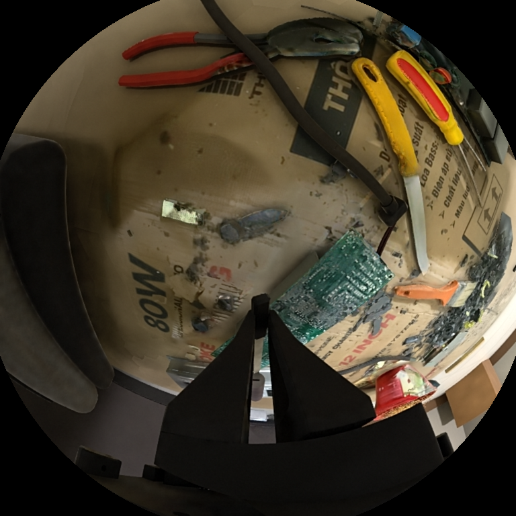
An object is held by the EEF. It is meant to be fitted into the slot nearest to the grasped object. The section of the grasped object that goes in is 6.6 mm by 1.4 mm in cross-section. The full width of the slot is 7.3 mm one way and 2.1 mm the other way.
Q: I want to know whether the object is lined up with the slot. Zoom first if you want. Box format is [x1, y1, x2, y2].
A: [210, 310, 310, 410]
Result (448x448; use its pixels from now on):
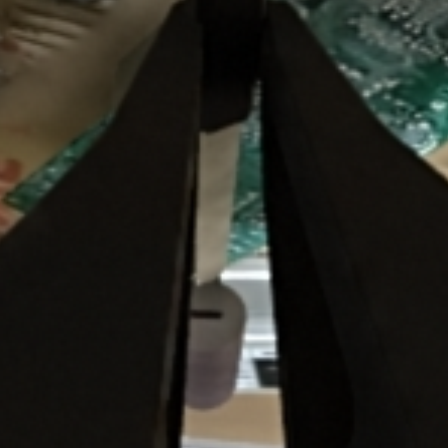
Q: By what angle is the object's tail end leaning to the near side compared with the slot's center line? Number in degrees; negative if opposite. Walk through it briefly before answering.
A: Leading end at (209, 280)
50 mm back along its center line: (215, 185)
If it were straight, that would be at (214, 162)
The difference has a component of 22.6 px to the near side
At about 4.93 px/mm, that's 22.6 / 4.93 = 4.6 mm
Its tail end leans asin(4.6 / 50) = 5° that way, so its leading end points to the far side
Final answer: +5
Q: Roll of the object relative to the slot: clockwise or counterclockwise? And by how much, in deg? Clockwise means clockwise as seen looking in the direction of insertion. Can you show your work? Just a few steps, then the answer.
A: Across its leading end, its midline runs from (197, 284) to (221, 275)
Matched to the slot, that would run from (196, 279) to (222, 280)
So it's rolled about 28° counterclockwise
Final answer: 28 degrees counterclockwise
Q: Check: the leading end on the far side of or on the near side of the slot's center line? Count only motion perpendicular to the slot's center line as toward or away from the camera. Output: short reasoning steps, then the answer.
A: Leading end at (209, 280), slot at (205, 314)
Gap along the axis ≈ 3.0 mm
Pushed straight in, it lands at (209, 285)
Its miss has a component of 29.5 px to the far side
Scale that way ≈ 4.04 px/mm
Offset = 29.5 / 4.04 = 7.3 mm
Final answer: far side
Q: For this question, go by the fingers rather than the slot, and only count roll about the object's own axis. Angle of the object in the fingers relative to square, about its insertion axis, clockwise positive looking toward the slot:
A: -24°
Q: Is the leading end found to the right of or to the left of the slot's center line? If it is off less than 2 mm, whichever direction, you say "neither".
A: neither
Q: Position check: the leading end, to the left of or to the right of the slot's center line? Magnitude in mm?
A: 0.6 mm right
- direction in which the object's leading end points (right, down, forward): [-0.02, 0.80, 0.60]
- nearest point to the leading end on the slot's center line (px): (205, 309)
